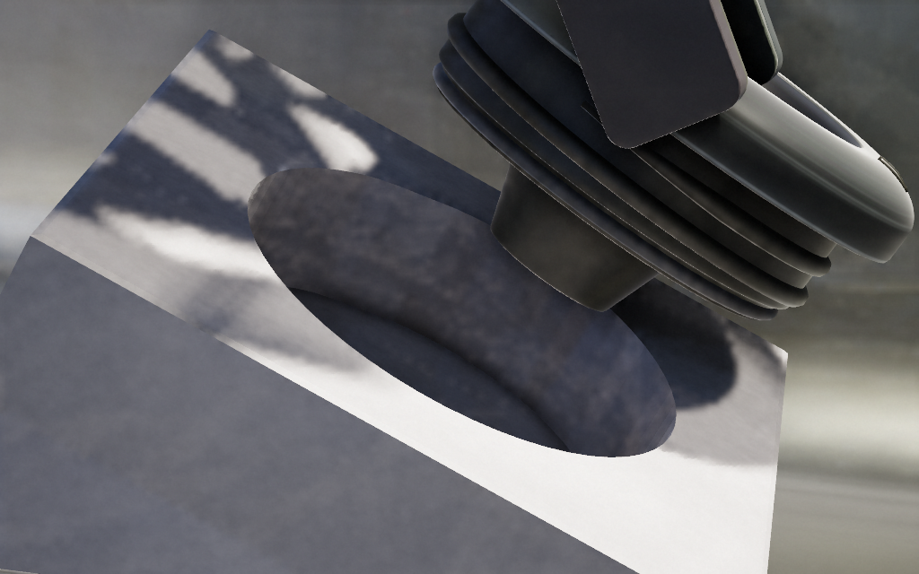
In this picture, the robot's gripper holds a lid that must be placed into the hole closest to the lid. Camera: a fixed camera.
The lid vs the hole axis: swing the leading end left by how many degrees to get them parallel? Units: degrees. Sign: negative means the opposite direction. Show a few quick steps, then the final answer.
Leading end at [547, 269]
20 mm back along its center line: [616, 175]
If it were straight, that would be at [604, 173]
The difference has a component of 11.6 px right
At about 5.98 px/mm, that's 11.6 / 5.98 = 1.9 mm
Its back end leans asin(1.9 / 20) = 5° that way, so its leading end points left
So: -5
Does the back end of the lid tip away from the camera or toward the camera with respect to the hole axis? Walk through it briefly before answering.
If it were straight, the lid would be seen about 70° from end-on
It's seen about 81° from end-on
Its back end leans 81 - 70 = 11° away from the camera, so its leading end points toward the camera
So: away
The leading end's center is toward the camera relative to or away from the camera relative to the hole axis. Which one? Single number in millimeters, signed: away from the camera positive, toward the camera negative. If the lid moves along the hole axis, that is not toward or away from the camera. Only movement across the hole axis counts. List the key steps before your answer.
Leading end at [547, 269], hole at [465, 305]
Gap along the axis ≈ 3.1 mm
Pushed straight in, it lands at [538, 284]
Its miss has a component of 55.2 px away from the camera
Scale that way ≈ 2.2 px/mm
Offset = 55.2 / 2.2 = 25.1 mm
So: 25.1
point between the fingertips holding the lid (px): [702, 111]
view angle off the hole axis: 68°
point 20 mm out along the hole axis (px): [524, 204]
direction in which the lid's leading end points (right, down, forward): [-0.58, 0.79, 0.18]
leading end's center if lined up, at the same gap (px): [474, 290]
